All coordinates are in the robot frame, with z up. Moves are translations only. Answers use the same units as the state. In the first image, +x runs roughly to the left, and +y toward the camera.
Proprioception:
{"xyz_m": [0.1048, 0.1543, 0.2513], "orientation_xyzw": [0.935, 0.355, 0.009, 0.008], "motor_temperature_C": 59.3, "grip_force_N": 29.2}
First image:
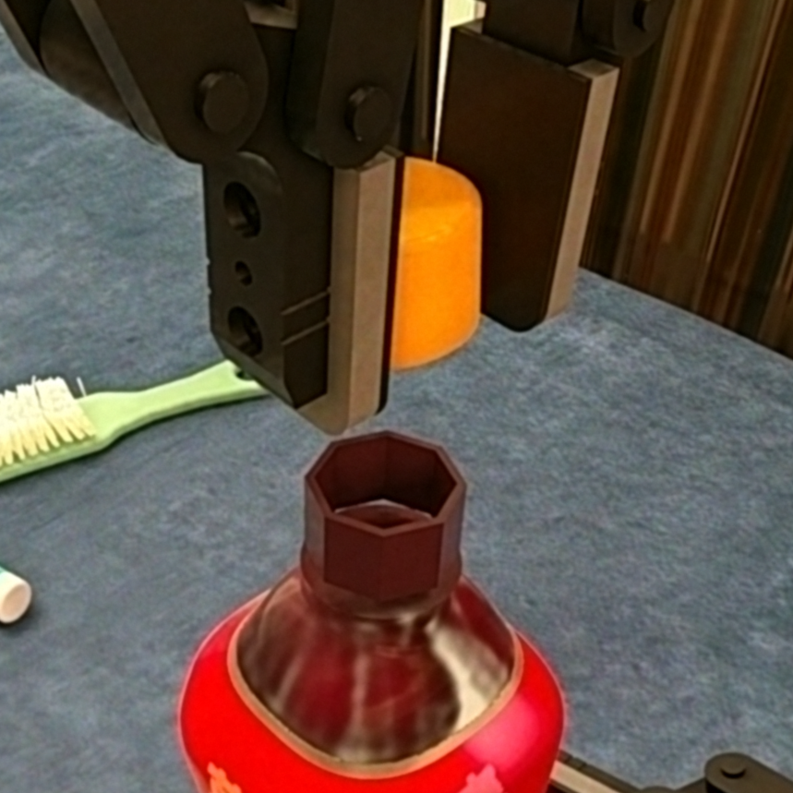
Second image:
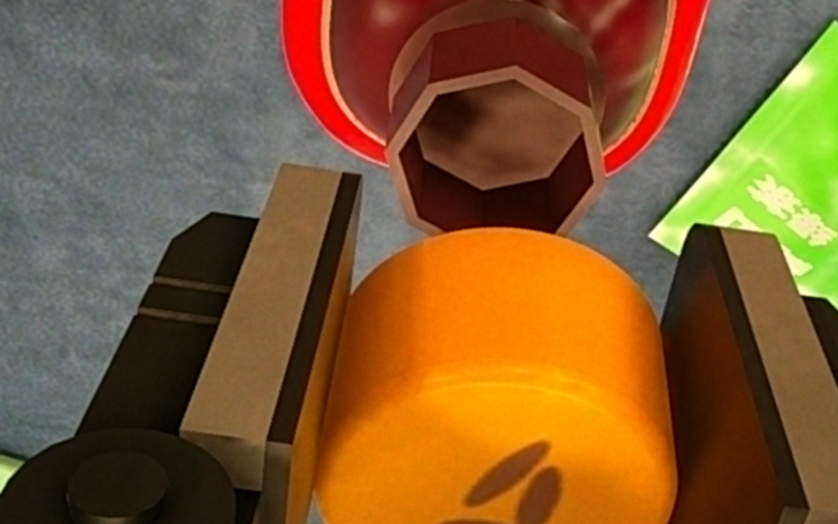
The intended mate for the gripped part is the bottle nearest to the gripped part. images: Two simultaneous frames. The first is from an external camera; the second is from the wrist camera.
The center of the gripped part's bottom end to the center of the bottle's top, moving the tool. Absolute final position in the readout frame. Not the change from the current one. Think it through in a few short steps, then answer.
Now at [0.1048, 0.1543, 0.2513]
Move by [-0.0033, 0.0024, -0.0285]
x: 0.1048 - 0.0033 = 0.1015
y: 0.1543 + 0.0024 = 0.1567
z: 0.2513 - 0.0285 = 0.2228
Answer: [0.1015, 0.1567, 0.2228]

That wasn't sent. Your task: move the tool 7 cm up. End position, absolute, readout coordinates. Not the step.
[0.1048, 0.1543, 0.3213]
